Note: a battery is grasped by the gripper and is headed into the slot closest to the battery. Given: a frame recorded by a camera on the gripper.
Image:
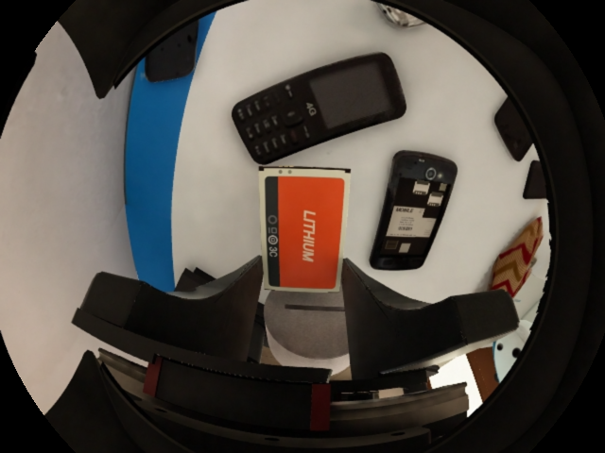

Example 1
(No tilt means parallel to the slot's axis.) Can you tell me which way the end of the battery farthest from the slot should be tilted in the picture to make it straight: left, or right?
Right
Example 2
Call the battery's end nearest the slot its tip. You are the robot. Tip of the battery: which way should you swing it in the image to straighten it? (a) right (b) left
b
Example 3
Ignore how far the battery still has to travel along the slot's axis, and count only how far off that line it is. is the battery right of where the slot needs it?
no
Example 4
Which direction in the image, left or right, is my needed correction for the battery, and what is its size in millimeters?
Right, 15.4 mm
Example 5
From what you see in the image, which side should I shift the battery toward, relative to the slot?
The right
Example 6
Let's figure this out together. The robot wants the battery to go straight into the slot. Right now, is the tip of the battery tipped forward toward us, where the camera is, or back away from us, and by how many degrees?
Forward toward us, 13 degrees.
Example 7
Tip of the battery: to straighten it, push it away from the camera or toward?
Away
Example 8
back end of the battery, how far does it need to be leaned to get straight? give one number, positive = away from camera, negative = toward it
-13°
